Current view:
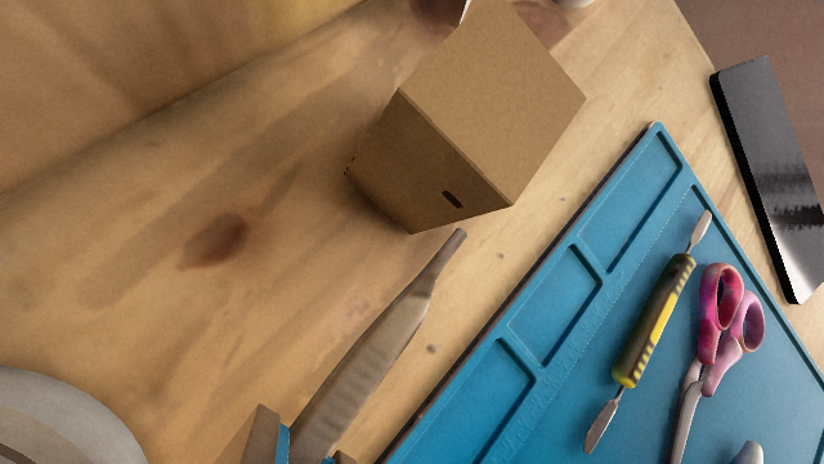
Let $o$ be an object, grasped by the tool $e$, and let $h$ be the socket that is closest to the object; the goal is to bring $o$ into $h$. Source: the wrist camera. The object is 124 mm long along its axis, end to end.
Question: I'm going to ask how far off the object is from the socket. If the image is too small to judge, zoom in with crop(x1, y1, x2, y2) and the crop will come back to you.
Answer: crop(370, 160, 550, 340)
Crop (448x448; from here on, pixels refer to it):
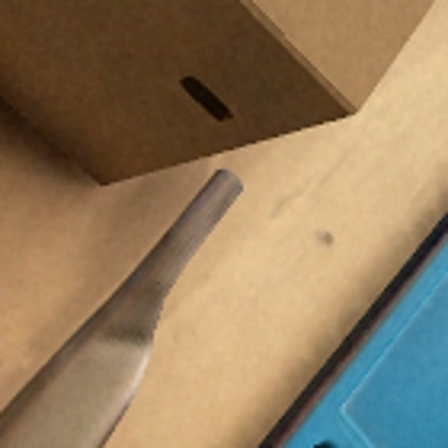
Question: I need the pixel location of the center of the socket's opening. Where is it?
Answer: (206, 99)
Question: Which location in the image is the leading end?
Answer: (233, 174)
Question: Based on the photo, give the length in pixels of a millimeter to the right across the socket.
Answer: 9.5
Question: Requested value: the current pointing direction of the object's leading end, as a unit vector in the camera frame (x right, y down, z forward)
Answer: [0.60, -0.77, 0.19]
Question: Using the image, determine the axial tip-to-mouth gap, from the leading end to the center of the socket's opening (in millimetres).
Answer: 3.7 mm
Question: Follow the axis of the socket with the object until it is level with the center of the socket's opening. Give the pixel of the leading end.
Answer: (252, 148)
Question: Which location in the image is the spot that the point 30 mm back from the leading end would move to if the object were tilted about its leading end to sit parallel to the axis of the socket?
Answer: (63, 408)
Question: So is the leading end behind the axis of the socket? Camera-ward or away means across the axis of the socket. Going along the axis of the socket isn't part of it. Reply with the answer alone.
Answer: yes
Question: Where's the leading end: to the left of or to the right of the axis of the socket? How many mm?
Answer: right, 7.1 mm
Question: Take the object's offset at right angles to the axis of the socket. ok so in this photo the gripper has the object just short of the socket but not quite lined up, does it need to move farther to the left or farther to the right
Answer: farther to the left
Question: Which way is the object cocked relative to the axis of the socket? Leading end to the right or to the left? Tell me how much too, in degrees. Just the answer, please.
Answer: 0 deg
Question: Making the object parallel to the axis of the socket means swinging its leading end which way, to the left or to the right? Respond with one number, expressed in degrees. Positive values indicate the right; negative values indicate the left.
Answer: 0
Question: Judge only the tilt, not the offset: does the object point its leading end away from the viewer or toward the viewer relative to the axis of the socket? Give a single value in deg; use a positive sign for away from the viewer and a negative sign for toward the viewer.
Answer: -7
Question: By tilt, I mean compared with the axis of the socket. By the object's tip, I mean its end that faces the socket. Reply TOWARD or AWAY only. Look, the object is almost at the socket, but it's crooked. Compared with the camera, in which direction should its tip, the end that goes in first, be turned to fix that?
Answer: AWAY
